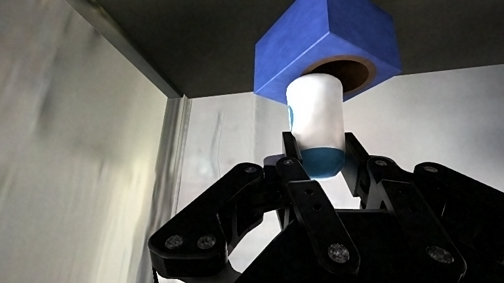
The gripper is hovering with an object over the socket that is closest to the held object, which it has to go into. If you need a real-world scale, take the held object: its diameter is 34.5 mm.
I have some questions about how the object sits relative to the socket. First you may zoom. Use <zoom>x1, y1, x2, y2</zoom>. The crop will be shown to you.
<zoom>180, 10, 370, 200</zoom>
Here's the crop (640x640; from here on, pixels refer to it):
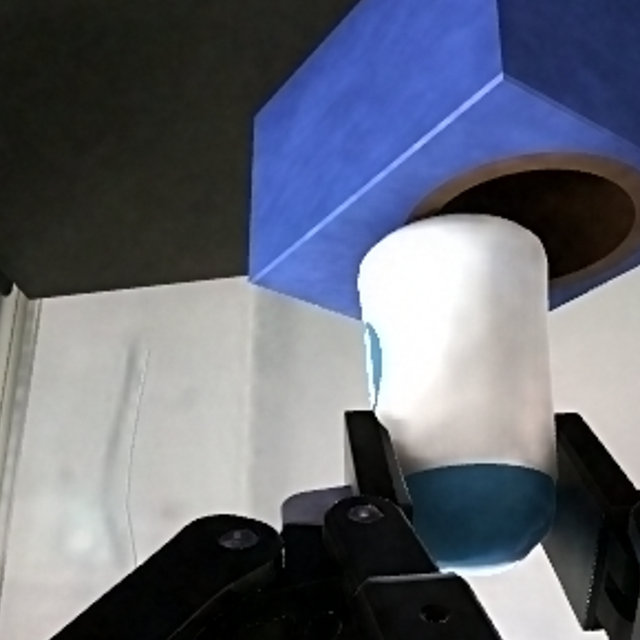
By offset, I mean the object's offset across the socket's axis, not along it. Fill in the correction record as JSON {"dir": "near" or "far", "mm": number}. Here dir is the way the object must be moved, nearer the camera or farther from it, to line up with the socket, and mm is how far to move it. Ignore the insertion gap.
{"dir": "near", "mm": 2.8}
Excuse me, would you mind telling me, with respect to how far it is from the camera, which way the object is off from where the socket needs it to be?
Too far from the camera
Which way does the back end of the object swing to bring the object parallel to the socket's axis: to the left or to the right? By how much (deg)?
Left, 1°
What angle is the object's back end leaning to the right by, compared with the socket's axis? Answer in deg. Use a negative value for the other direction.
1
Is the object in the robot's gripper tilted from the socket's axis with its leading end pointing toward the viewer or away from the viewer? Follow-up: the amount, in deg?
Toward, 1°
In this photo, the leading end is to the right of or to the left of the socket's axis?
Left
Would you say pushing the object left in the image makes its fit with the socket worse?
Yes
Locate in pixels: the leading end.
(449, 259)
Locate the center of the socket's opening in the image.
(527, 232)
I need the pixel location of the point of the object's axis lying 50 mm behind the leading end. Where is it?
(469, 514)
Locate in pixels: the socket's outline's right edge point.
(635, 219)
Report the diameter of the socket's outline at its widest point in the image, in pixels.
213 px
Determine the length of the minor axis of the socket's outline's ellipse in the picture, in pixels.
111 px
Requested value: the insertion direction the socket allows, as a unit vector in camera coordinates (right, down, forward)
[0.04, -0.93, 0.35]
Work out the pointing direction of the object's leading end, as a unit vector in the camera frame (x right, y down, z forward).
[0.01, -0.94, 0.35]
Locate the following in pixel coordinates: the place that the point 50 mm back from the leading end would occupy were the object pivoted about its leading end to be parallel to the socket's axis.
(462, 514)
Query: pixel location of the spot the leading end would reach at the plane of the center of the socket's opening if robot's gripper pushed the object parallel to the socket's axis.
(449, 250)
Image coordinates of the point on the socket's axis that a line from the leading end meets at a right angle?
(527, 241)
